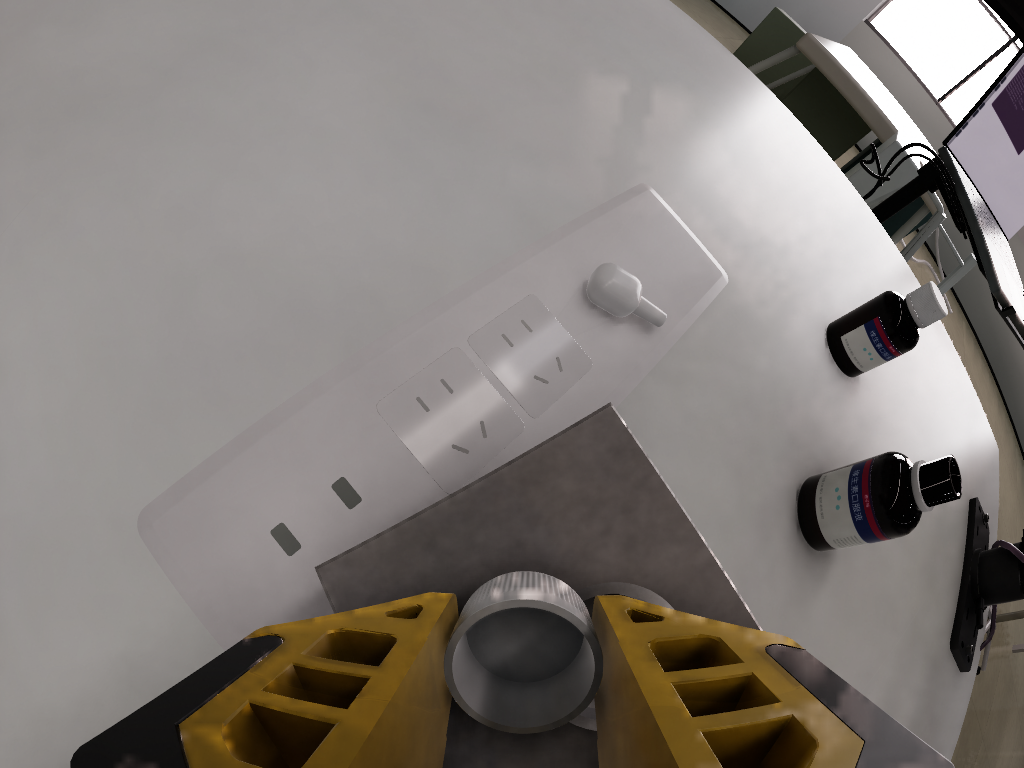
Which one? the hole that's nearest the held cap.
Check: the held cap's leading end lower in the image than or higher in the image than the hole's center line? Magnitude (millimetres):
higher, 8 mm
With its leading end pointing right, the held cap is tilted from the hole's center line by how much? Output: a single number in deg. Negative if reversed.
-3
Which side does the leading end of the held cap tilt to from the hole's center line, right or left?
left
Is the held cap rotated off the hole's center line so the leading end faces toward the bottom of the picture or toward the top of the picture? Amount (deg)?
up, 18°
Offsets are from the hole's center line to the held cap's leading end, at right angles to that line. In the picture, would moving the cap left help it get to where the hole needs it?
No
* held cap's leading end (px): (525, 629)
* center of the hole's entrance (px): (612, 658)
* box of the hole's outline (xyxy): [544, 594, 678, 720]
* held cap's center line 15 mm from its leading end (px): (523, 659)
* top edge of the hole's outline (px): (610, 593)
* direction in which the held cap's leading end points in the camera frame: [0.04, 0.12, 0.99]
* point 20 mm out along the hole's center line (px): (622, 672)
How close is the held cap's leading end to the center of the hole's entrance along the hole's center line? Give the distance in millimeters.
Can't tell exactly when looking along the axis: probably 0 to 9 mm. A look from the side would help.
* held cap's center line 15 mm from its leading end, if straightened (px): (518, 636)
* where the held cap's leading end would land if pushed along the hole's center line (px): (527, 627)
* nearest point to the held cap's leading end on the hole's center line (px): (615, 662)
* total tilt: 18°
